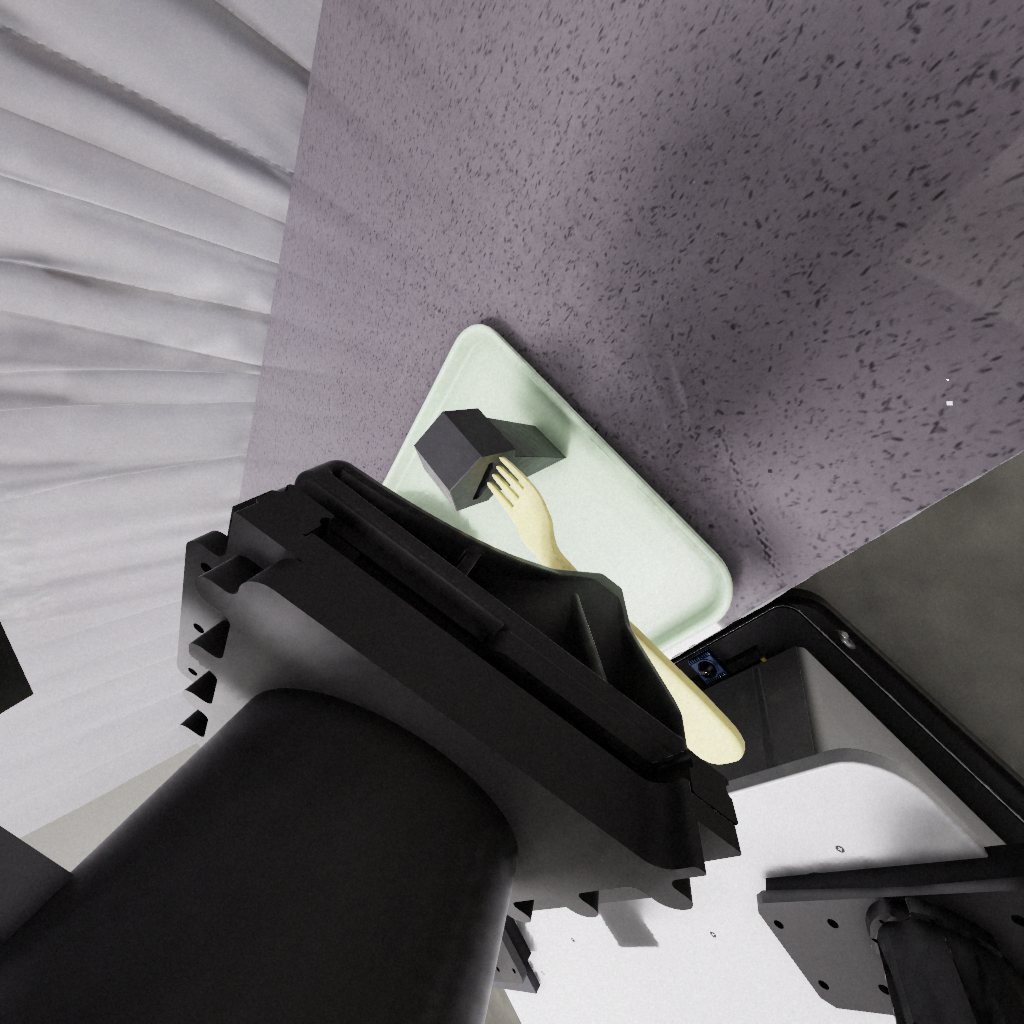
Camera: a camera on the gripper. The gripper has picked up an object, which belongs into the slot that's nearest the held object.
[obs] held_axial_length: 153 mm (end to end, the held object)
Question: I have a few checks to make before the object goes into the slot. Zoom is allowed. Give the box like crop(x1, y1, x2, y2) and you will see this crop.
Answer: crop(410, 400, 640, 630)
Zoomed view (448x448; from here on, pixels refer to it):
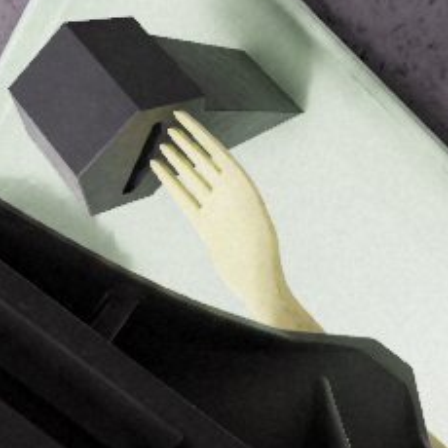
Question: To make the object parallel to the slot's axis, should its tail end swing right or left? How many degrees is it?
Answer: 0°
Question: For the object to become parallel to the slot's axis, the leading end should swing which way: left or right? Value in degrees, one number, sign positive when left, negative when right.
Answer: 0
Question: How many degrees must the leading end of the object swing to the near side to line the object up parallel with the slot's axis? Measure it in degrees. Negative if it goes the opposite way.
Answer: 0
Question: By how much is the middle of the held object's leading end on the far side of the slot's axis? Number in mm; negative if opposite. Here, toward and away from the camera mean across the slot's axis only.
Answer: -4.2
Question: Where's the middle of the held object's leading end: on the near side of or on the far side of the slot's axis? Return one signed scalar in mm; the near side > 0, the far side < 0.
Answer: +4.2
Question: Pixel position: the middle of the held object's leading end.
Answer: [165, 136]
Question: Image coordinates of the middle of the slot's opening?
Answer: [146, 158]
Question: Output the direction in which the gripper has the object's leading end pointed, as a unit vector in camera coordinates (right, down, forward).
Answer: [-0.62, -0.72, 0.33]
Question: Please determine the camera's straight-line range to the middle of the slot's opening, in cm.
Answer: 18.4 cm
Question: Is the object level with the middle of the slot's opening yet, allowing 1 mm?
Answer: yes
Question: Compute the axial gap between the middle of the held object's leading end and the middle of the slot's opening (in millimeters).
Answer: 0.7
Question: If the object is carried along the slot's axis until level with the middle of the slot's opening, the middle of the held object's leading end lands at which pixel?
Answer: [164, 134]
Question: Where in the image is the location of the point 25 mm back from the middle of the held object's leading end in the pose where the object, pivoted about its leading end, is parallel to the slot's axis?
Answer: [223, 202]
